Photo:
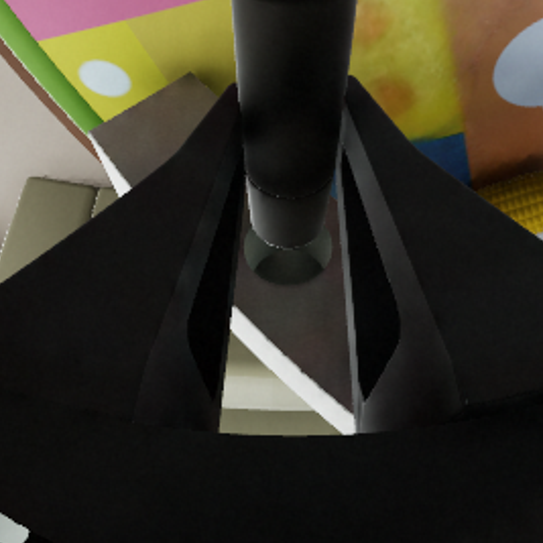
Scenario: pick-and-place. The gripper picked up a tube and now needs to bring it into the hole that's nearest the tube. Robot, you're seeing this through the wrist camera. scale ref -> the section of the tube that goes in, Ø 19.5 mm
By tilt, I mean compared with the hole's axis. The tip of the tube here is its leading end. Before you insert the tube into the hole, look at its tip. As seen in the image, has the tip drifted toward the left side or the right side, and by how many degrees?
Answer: The left side, 1.7 degrees

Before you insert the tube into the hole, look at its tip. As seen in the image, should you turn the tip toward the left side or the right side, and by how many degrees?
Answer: The right side, 1.7 degrees

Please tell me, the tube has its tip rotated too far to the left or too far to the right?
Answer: Too far to the left.

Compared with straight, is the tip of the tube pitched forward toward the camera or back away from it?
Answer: The tip is pitched forward toward the camera.

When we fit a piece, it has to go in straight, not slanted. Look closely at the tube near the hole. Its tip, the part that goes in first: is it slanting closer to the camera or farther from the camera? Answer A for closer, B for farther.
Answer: A
